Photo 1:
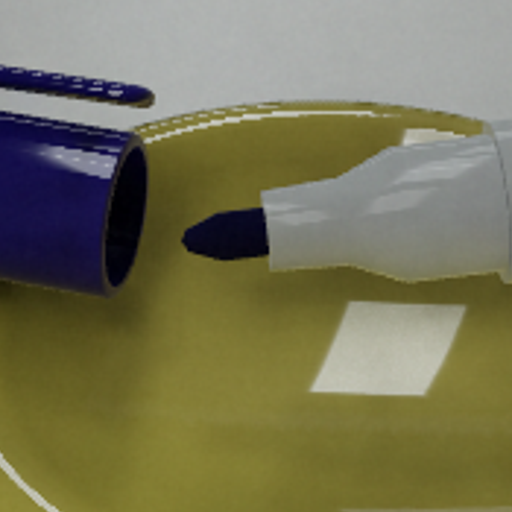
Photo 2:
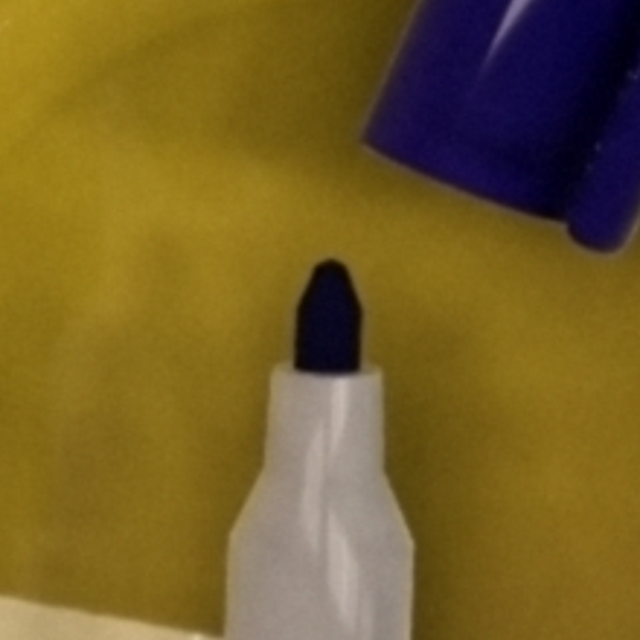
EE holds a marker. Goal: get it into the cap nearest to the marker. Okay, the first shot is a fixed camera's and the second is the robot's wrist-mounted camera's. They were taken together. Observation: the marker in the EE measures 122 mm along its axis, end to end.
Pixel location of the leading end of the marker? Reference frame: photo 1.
(181, 241)
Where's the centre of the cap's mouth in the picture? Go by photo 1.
(126, 216)
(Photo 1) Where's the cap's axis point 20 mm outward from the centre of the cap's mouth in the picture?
(337, 253)
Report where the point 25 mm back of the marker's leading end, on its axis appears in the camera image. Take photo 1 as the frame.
(458, 207)
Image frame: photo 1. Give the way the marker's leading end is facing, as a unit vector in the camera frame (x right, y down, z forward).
[-0.97, 0.13, -0.19]
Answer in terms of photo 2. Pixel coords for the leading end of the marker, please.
(331, 257)
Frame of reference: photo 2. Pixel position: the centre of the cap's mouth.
(464, 183)
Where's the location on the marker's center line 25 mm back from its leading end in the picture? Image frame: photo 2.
(317, 617)
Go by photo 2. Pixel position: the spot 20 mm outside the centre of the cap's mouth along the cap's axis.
(344, 447)
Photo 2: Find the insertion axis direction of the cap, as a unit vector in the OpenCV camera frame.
[0.33, -0.89, -0.31]
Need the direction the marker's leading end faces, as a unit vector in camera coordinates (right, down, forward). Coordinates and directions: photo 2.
[-0.01, -0.98, -0.22]
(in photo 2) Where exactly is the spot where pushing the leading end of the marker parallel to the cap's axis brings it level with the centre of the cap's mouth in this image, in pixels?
(375, 156)
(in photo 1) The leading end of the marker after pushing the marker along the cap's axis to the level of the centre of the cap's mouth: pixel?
(101, 228)
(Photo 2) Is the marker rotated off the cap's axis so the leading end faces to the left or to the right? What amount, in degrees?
Left, 21°
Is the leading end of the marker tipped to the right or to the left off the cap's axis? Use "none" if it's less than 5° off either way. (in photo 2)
Left
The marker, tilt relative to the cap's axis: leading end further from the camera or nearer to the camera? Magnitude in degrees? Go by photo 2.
0°
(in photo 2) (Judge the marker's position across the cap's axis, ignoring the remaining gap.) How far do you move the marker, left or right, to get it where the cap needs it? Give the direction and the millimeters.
6.0 mm right
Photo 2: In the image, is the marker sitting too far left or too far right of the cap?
Left
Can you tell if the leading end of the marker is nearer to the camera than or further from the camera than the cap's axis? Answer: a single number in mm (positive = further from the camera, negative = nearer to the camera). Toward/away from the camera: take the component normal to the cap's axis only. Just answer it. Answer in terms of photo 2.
-5.9
